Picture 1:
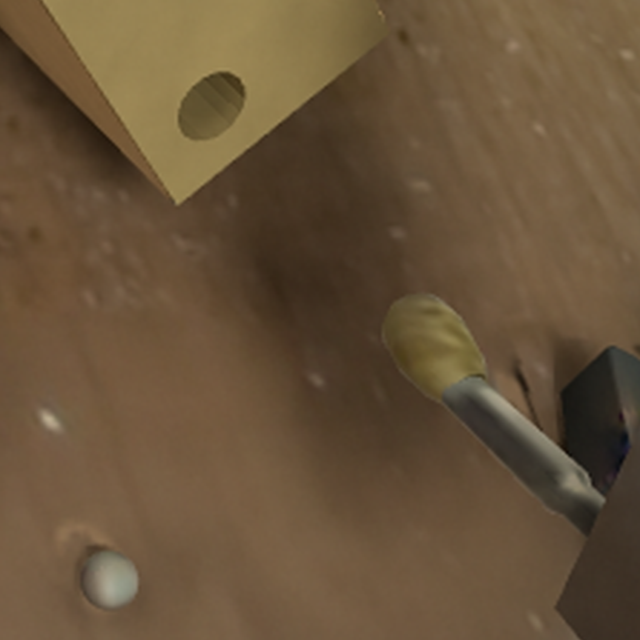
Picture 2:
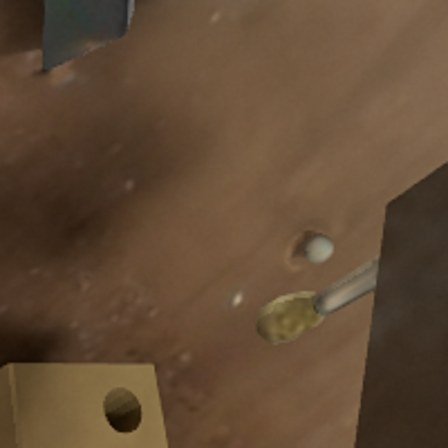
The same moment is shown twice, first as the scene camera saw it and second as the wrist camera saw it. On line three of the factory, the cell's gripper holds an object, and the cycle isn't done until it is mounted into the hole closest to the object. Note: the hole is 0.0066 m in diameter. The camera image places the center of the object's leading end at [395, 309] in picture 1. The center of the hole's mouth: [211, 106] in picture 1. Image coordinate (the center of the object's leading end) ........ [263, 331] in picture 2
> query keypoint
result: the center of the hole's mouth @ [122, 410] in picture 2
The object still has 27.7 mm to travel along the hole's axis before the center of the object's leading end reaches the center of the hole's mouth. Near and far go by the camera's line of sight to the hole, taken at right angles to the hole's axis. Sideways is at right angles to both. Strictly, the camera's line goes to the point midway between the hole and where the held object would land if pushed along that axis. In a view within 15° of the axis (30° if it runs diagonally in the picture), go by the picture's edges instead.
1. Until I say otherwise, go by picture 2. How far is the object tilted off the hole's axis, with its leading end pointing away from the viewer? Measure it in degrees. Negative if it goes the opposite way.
0
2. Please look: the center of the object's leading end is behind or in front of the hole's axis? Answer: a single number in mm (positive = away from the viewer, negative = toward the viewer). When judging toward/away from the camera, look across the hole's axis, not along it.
2
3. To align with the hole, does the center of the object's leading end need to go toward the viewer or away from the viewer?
Toward
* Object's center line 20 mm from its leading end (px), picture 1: [569, 476]
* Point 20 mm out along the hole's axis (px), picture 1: [350, 236]
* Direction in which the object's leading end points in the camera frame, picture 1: [-0.56, -0.55, 0.62]
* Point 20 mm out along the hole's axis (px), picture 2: [216, 356]
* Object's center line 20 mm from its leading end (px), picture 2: [370, 268]
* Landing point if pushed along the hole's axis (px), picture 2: [131, 407]
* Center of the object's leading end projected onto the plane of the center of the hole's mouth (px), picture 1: [199, 121]
